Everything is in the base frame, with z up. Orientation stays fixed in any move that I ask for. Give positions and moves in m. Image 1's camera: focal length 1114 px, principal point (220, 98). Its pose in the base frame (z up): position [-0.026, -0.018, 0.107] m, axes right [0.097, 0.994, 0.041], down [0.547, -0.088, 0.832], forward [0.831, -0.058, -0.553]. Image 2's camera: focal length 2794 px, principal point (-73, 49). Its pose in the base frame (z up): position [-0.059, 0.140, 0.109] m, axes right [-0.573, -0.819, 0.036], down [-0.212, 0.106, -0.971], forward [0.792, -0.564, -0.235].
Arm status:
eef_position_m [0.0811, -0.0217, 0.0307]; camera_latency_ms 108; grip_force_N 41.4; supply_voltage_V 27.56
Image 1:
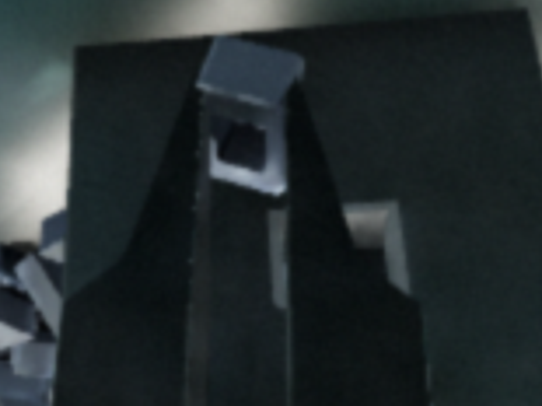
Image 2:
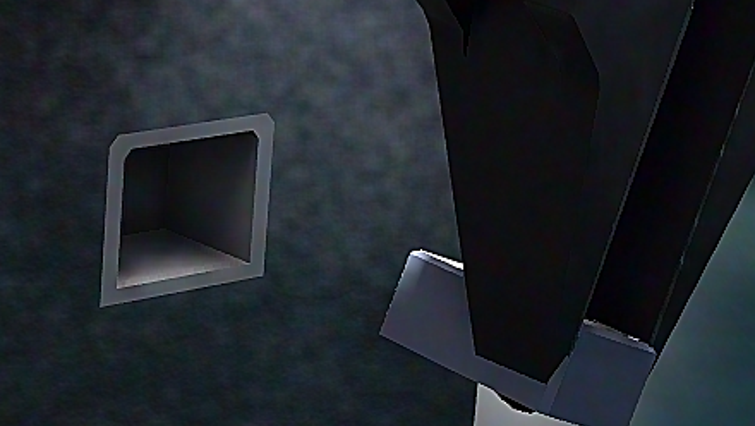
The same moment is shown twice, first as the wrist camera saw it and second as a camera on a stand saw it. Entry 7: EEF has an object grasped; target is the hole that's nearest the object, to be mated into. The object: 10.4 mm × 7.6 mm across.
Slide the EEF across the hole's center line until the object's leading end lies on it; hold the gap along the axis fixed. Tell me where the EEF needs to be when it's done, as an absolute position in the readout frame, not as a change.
[0.0811, -0.0115, 0.0350]

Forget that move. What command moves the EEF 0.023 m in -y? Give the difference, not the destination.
[0.0000, -0.0230, 0.0000]
